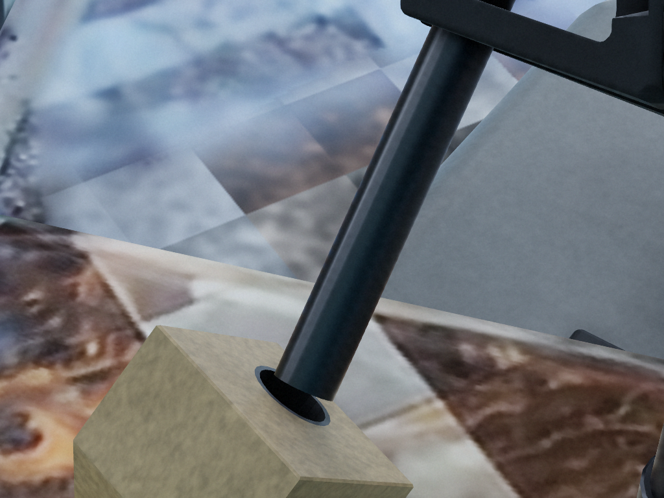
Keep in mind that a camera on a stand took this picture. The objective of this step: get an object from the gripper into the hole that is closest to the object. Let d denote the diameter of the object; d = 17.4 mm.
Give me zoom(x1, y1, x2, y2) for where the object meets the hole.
zoom(200, 110, 570, 480)
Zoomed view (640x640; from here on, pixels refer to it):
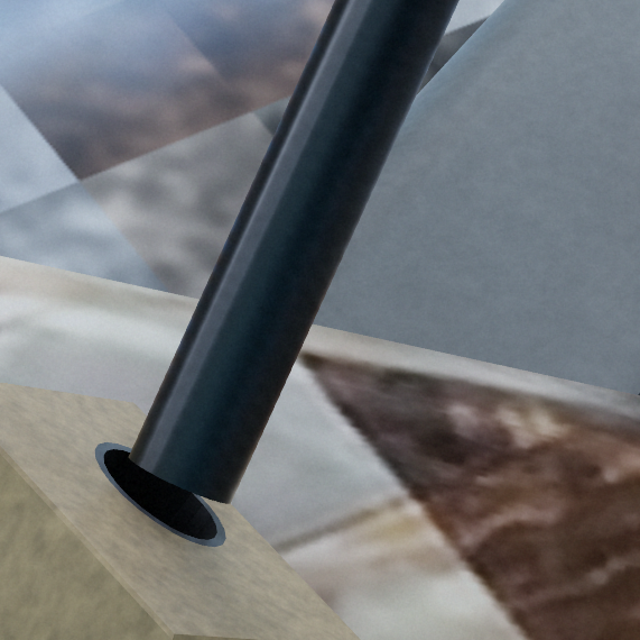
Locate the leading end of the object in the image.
[179, 479]
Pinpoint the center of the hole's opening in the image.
[160, 494]
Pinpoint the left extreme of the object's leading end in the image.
[128, 456]
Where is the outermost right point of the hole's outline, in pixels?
[216, 536]
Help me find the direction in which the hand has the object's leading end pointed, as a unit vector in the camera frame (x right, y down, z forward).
[-0.41, 0.91, 0.07]
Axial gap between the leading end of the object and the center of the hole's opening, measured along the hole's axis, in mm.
5.2 mm
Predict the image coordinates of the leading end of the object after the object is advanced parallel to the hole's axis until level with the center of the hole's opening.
[160, 505]
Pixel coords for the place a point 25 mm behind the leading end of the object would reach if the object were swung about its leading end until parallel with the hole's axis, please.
[273, 355]
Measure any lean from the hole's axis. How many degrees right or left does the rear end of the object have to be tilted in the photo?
12.5° right.
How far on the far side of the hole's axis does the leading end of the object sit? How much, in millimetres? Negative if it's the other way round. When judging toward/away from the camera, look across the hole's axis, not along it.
-4.3
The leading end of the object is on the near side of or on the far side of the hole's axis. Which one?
near side
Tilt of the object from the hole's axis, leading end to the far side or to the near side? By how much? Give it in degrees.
10.5° to the near side
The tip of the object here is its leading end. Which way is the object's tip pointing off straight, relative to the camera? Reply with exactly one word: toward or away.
toward
